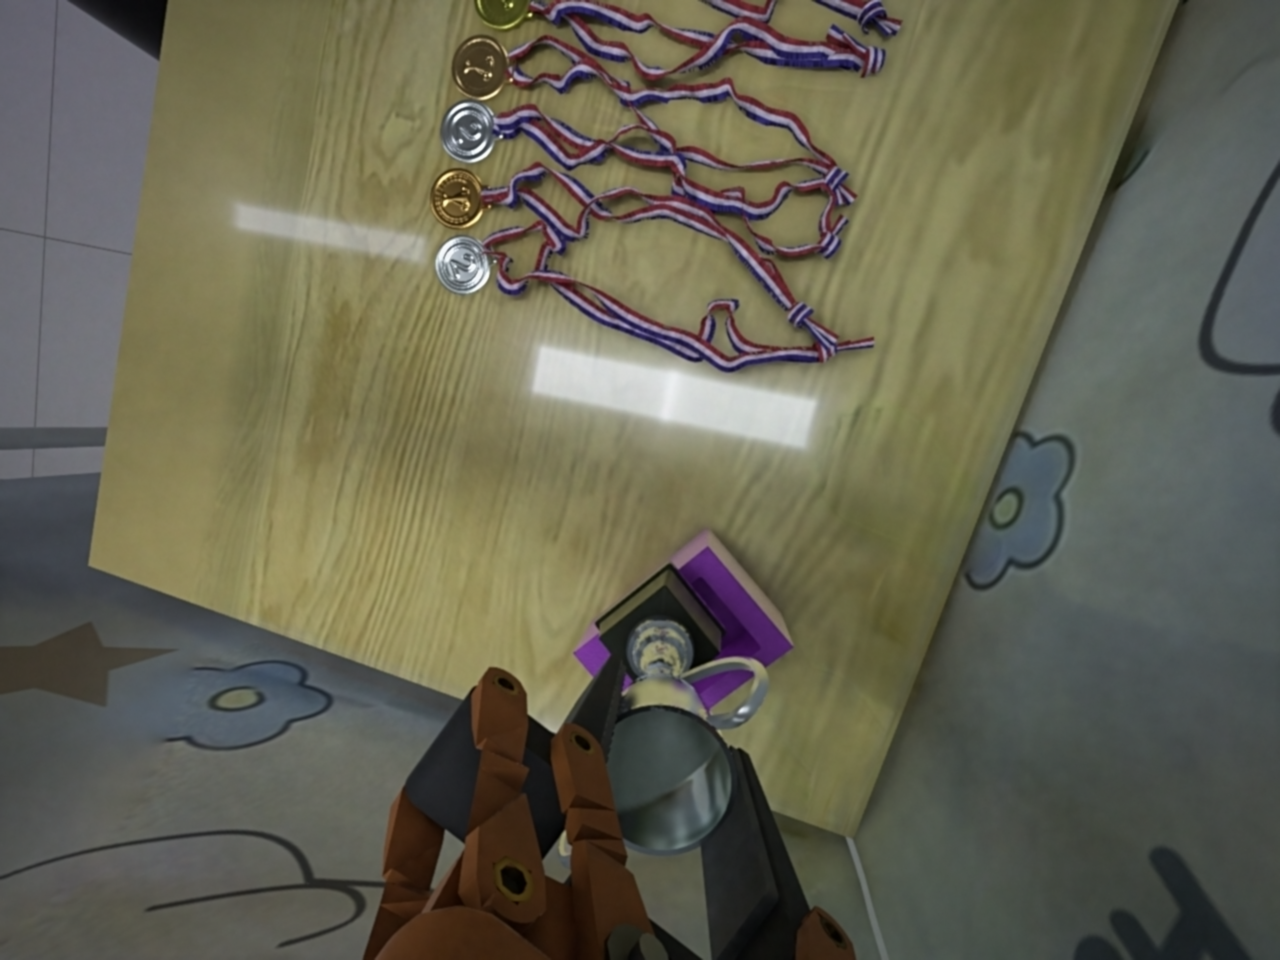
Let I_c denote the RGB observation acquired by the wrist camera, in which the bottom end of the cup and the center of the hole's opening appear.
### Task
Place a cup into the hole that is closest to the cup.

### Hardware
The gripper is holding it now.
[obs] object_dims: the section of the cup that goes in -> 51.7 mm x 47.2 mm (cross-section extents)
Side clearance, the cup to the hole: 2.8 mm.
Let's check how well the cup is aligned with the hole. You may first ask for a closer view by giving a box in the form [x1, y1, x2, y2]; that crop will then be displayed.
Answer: [440, 500, 900, 960]
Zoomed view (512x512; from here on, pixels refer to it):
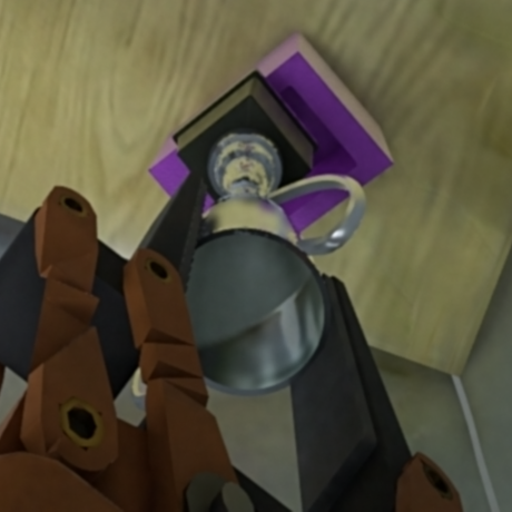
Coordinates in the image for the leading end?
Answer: (245, 137)
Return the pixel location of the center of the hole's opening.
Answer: (280, 158)
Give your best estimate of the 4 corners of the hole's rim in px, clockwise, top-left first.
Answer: (204, 151), (290, 84), (358, 164), (270, 229)
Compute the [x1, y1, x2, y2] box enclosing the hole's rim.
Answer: [204, 84, 358, 229]
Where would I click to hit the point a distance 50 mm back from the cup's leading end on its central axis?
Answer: (242, 175)
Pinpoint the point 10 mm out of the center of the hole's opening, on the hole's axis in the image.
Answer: (279, 166)
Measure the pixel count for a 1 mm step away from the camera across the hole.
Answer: 1.9
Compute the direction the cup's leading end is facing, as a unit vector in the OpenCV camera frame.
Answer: [0.06, -0.02, 1.00]
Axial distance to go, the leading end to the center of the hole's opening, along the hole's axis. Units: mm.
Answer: 17 mm
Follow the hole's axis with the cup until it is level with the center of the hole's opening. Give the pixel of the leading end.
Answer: (248, 125)
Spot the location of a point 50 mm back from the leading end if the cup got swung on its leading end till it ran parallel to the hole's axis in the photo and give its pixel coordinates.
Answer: (233, 185)
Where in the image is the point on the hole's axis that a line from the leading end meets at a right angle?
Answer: (279, 172)
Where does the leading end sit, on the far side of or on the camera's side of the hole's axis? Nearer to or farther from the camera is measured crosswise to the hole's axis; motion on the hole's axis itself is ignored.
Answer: Camera's side
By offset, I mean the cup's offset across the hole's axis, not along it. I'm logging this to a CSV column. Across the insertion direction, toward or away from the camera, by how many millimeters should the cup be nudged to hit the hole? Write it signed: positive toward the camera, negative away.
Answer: -14
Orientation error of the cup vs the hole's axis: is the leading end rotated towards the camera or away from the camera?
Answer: Away
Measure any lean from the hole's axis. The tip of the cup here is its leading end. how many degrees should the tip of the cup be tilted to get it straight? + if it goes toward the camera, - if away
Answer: +5°
